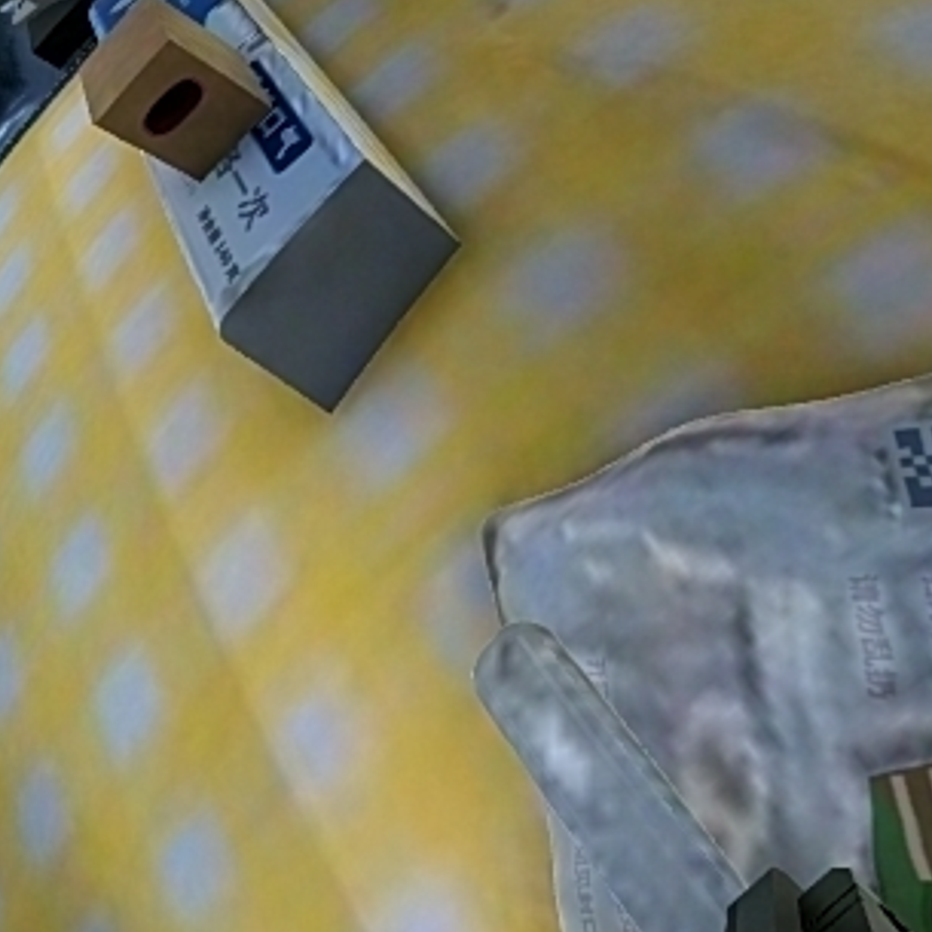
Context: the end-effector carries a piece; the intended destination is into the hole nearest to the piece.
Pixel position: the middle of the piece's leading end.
[497, 637]
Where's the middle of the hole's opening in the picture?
[173, 107]
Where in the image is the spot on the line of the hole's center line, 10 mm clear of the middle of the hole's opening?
[180, 124]
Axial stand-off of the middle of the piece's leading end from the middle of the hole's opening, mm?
172.0 mm
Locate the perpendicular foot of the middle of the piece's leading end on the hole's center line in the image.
[429, 671]
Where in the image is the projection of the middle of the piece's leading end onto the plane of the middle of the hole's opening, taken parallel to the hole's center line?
[215, 89]
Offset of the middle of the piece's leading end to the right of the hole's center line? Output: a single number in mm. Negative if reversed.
+10.7
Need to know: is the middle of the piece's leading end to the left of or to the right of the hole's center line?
Right
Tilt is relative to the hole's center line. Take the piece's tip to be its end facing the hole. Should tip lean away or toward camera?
toward
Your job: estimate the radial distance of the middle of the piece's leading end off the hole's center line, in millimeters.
10.8
